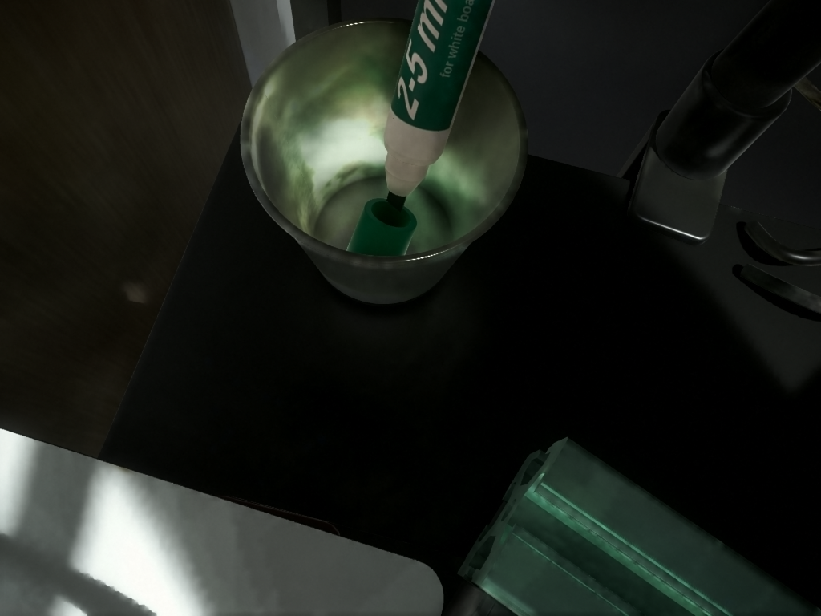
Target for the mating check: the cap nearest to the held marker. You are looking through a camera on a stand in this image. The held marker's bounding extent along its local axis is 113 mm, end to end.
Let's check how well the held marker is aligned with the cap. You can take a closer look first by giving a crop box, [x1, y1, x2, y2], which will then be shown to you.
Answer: [340, 110, 470, 240]
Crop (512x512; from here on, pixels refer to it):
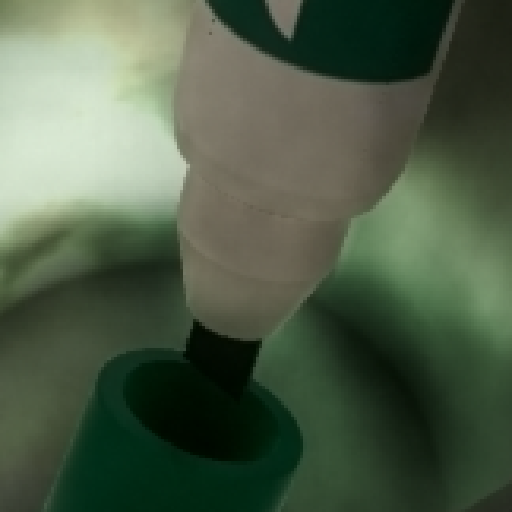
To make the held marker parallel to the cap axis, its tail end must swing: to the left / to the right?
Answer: Right
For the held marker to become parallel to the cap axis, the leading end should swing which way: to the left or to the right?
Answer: Left
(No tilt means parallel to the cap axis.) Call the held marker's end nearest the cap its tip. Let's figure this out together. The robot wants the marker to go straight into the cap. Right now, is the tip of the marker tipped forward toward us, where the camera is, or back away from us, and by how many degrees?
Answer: Back away from us, 5 degrees.
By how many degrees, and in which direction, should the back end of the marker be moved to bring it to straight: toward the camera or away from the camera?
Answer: 5°, away from the camera
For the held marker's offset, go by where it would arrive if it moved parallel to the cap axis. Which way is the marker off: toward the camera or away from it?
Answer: Away from the camera, 1.9 mm.
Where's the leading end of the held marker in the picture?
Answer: [220, 385]
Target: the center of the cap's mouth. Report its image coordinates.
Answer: [202, 411]
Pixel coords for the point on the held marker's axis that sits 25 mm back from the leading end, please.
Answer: [310, 92]
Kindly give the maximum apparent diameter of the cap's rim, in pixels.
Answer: 167 px
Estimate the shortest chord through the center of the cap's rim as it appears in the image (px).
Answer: 85 px
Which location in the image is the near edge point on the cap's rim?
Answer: [185, 452]
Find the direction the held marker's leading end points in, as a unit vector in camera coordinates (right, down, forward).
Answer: [-0.26, 0.68, 0.68]
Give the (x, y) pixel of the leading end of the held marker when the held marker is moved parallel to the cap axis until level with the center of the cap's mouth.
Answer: [213, 401]
